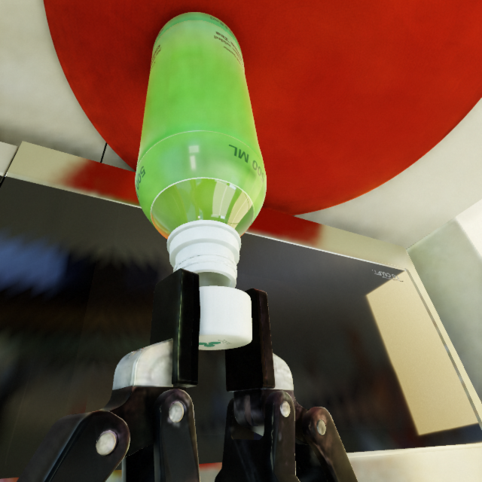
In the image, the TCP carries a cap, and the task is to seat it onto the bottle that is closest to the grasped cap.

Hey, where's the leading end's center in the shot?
(212, 298)
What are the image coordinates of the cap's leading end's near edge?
(212, 284)
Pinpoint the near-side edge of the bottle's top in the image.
(204, 269)
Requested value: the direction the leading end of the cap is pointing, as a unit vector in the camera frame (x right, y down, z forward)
[-0.03, -0.88, 0.47]
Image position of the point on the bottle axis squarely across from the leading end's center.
(206, 298)
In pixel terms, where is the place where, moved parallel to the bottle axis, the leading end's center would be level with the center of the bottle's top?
(212, 285)
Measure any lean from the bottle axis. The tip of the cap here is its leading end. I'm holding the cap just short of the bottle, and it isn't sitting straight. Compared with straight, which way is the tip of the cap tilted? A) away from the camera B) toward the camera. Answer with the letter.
B
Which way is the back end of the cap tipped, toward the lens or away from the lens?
Away from the lens
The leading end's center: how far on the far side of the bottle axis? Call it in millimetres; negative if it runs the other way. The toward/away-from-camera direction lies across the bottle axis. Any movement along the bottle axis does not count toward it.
0
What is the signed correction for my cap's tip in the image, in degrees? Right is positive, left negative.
-3°
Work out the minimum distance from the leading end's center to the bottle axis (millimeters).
3 mm
